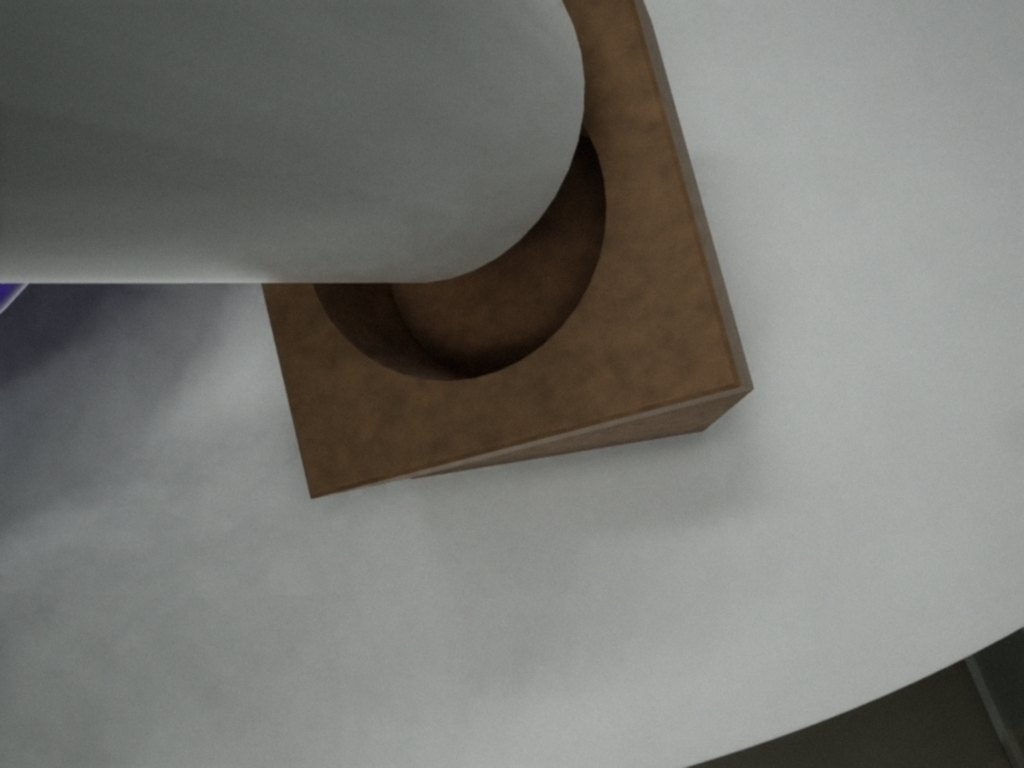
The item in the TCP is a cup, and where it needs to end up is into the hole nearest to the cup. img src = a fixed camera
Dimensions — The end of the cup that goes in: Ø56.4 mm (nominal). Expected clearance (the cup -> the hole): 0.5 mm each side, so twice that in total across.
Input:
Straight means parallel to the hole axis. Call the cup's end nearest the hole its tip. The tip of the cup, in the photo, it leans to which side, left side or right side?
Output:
right
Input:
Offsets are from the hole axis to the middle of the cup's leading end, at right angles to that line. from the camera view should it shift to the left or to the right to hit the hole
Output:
to the left
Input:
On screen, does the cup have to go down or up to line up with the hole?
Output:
Down
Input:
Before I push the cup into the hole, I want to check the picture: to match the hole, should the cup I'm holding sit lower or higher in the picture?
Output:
lower
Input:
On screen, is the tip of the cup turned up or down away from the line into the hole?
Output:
up
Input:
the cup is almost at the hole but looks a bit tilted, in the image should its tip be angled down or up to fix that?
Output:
its tip should be angled down.
